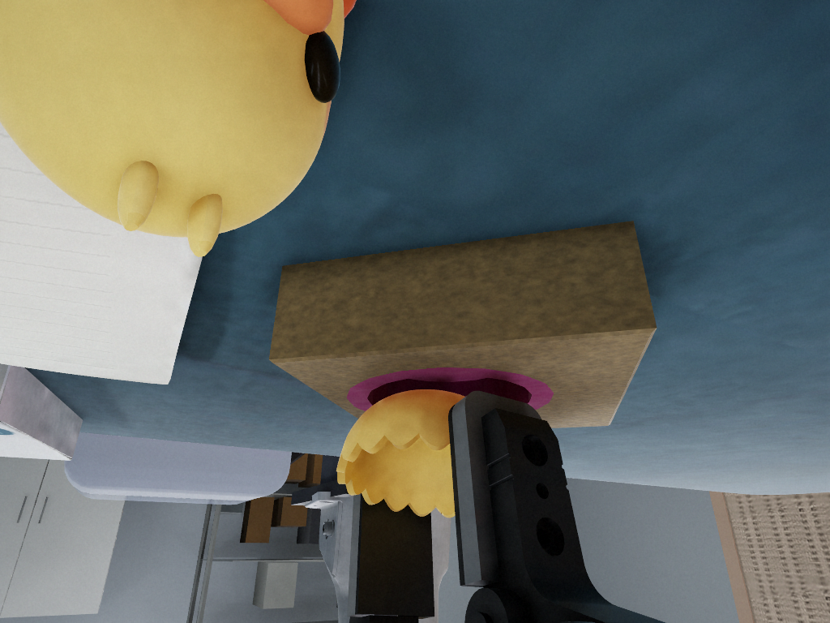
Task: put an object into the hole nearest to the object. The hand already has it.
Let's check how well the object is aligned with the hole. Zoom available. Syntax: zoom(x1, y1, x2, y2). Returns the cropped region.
zoom(200, 210, 580, 590)
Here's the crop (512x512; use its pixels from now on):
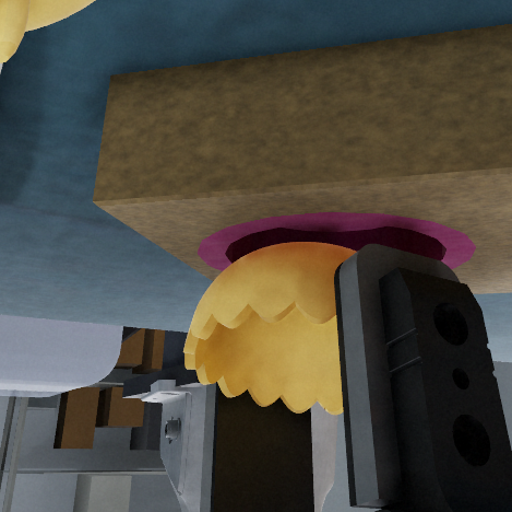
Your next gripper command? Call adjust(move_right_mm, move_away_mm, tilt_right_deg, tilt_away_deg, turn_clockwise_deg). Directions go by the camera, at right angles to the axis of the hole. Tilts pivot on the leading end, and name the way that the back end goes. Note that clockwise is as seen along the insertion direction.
adjust(4.6, 0.3, 3, 15, 0)
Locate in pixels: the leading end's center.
(312, 273)
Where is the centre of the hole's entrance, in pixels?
(334, 256)
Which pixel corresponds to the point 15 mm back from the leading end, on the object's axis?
(308, 344)
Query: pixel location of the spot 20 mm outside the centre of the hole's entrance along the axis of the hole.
(336, 357)
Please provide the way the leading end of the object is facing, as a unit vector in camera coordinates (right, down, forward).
[0.08, -0.76, 0.65]
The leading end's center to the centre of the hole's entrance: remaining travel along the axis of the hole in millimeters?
4 mm
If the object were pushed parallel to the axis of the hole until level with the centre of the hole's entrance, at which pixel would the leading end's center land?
(312, 256)
